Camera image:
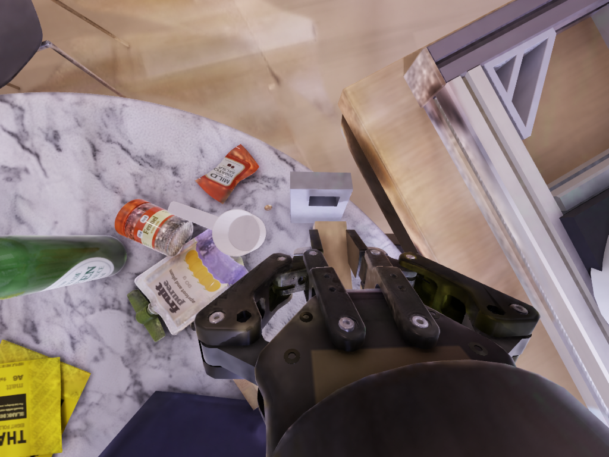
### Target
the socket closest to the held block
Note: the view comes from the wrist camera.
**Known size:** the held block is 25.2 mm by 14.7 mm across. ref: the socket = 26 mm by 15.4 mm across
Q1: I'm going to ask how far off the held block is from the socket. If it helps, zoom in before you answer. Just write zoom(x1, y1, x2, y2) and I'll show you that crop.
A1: zoom(280, 160, 390, 270)
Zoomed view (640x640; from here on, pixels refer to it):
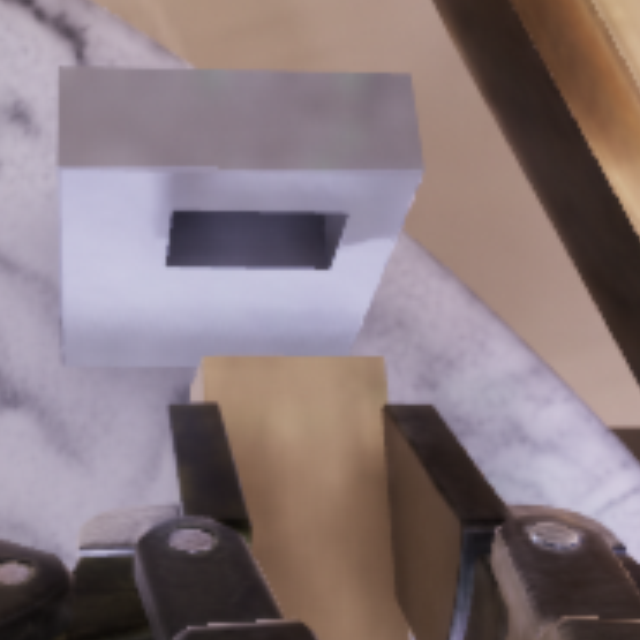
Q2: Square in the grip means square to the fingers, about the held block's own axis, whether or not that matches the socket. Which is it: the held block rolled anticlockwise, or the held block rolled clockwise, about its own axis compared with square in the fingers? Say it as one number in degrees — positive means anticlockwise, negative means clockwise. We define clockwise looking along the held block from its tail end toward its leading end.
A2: -1
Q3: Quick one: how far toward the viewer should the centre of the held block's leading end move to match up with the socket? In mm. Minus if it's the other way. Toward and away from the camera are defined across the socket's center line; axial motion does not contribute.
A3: -1.6
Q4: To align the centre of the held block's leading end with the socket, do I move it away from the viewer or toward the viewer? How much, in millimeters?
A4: 1.6 mm away
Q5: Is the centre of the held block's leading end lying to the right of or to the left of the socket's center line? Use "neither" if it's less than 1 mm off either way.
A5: right
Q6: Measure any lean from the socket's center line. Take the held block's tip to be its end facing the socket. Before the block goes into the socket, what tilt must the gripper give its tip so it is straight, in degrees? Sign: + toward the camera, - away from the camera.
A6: -9°
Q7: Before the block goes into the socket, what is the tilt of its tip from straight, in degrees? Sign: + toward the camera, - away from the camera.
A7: +9°
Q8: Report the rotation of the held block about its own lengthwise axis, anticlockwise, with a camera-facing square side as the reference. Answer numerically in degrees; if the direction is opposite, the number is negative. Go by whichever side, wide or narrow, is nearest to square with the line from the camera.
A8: -12
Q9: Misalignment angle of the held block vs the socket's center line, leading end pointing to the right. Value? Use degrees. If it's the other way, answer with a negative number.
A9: 0
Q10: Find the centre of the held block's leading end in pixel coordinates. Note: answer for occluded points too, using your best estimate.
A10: [284, 372]
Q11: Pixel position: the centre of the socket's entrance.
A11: [254, 241]
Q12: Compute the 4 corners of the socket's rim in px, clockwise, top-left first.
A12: [171, 210], [349, 212], [330, 269], [164, 267]
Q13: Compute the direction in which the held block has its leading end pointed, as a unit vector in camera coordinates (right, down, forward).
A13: [-0.03, -0.95, 0.30]
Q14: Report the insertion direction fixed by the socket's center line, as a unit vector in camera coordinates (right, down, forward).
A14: [-0.02, -0.90, 0.44]
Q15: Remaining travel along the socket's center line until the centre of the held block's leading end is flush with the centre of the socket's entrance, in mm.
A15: 23.4 mm
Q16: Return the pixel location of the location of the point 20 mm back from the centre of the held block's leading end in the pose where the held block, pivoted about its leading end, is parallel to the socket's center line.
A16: [294, 504]
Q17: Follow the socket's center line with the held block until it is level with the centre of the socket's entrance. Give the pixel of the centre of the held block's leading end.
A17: [273, 233]
